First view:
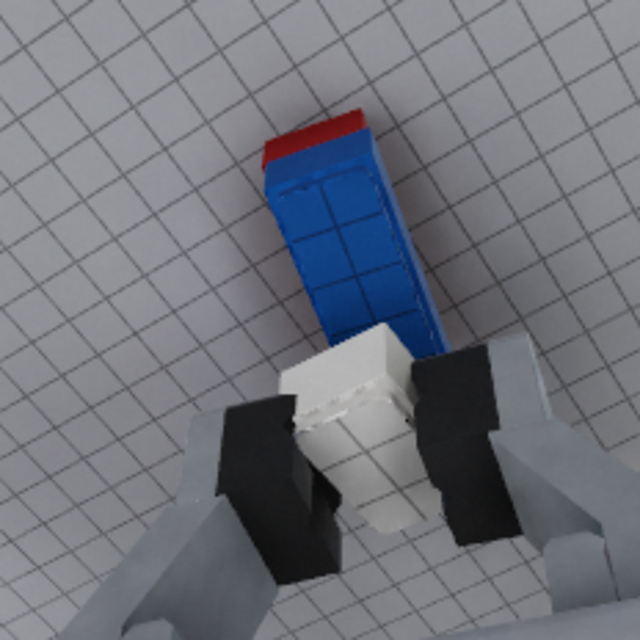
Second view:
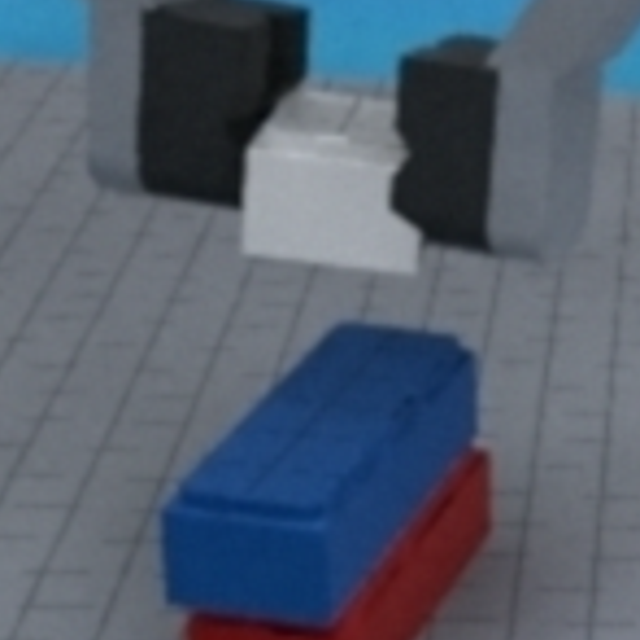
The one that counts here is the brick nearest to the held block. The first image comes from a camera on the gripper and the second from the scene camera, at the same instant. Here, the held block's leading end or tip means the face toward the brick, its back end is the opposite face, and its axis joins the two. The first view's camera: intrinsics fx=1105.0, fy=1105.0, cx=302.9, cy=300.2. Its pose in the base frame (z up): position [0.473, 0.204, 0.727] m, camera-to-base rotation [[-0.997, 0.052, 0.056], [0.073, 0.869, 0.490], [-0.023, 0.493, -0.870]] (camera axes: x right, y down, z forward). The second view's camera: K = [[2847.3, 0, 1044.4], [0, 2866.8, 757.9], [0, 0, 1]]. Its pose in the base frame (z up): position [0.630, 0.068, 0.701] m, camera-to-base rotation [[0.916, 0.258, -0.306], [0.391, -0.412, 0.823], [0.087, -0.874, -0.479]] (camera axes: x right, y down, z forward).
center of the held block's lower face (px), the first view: [380, 406]
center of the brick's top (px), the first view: [374, 322]
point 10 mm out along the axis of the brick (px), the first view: [377, 360]
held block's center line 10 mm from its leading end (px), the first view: [382, 461]
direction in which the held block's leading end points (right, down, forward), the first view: [0.03, -0.61, 0.79]
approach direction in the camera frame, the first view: [0.02, -0.49, 0.87]
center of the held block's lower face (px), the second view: [342, 236]
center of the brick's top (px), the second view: [328, 404]
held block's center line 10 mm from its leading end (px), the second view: [349, 132]
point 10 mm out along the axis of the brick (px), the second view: [324, 306]
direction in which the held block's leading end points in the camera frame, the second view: [-0.15, 0.92, 0.36]
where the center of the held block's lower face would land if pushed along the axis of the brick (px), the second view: [347, 393]
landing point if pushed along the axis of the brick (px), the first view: [376, 342]

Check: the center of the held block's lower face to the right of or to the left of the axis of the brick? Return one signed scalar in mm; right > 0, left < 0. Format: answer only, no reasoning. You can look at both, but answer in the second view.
2

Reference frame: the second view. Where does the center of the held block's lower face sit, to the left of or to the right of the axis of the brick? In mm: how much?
right, 2 mm

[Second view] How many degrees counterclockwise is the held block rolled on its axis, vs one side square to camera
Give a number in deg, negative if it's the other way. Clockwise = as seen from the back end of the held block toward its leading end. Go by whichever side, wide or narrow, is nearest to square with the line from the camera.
-5

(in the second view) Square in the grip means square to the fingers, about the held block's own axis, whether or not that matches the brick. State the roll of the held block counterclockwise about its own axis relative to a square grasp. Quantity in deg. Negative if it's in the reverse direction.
14

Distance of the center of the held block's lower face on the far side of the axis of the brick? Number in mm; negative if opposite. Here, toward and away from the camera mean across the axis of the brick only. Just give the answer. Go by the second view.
3

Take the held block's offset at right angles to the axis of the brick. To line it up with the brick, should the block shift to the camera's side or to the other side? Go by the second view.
the camera's side

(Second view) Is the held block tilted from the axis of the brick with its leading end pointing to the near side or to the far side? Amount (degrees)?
near side, 6°

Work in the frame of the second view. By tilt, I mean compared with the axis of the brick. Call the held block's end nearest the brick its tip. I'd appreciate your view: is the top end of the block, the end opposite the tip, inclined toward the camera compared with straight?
No

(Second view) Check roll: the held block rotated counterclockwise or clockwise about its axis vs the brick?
counterclockwise

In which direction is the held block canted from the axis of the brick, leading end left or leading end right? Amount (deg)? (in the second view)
left, 5°

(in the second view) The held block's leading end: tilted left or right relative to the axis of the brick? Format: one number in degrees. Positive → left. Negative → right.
5

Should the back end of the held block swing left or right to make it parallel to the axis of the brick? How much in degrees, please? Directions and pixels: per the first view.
right, 1°

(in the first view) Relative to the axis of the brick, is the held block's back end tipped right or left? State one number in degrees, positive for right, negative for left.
-1
